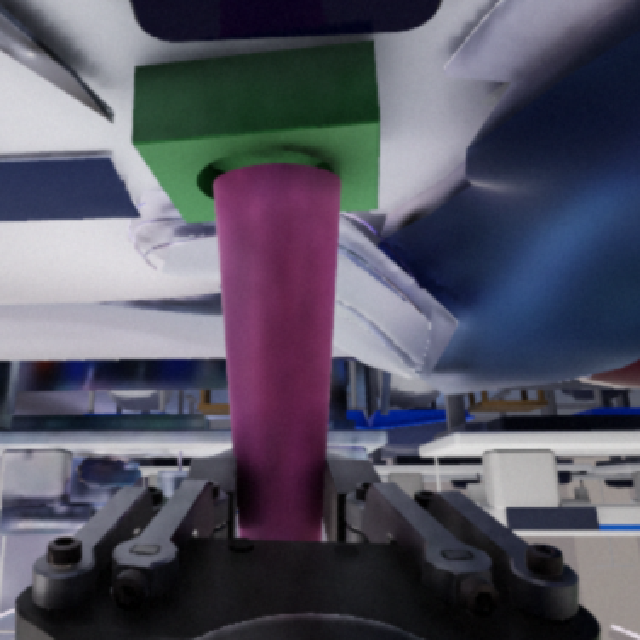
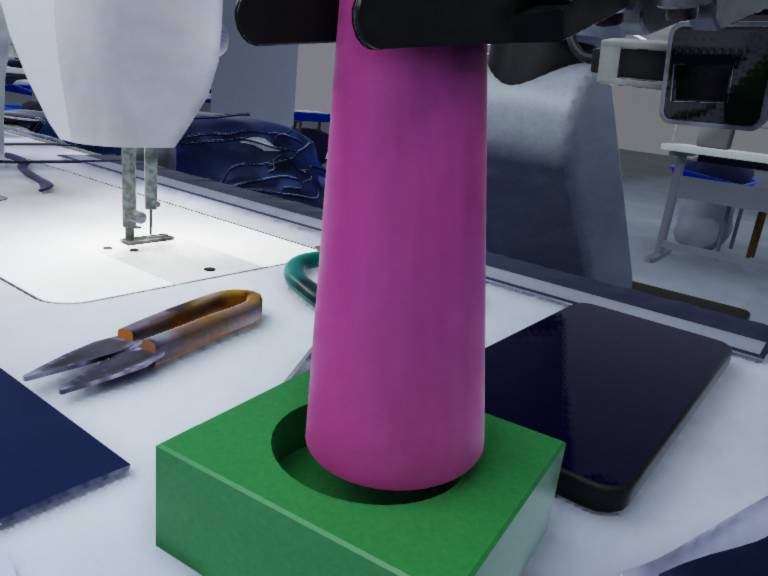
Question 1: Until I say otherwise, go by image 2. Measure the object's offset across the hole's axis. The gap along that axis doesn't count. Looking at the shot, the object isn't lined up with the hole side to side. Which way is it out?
Right
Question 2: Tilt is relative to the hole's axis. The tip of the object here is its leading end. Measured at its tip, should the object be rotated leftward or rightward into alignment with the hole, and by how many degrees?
Leftward, 4°
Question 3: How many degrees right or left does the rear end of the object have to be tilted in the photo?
4° right.
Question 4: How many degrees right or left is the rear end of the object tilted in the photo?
4° left.
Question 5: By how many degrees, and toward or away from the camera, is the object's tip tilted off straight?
4 degrees, away from the camera.
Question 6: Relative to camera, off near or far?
Far
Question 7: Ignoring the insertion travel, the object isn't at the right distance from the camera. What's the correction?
Bring it closer to the camera.
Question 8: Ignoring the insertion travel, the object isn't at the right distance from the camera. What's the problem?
It's too far from the camera.
